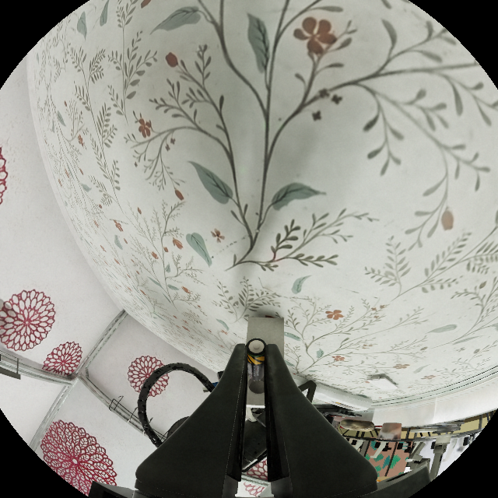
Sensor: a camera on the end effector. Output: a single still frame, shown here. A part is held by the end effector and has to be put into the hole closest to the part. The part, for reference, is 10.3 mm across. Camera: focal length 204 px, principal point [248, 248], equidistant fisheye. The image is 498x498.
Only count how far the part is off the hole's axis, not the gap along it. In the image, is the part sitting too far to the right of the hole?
No

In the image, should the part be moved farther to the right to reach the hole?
Yes

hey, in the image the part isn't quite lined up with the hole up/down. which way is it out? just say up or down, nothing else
up

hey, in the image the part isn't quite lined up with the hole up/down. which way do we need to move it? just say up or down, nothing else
down

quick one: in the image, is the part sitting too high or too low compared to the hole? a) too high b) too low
a

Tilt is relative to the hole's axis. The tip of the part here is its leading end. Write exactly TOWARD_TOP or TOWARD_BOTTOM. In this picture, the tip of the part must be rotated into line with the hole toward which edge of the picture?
TOWARD_TOP

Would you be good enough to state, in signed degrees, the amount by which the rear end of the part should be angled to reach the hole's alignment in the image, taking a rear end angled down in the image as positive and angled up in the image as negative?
+7°
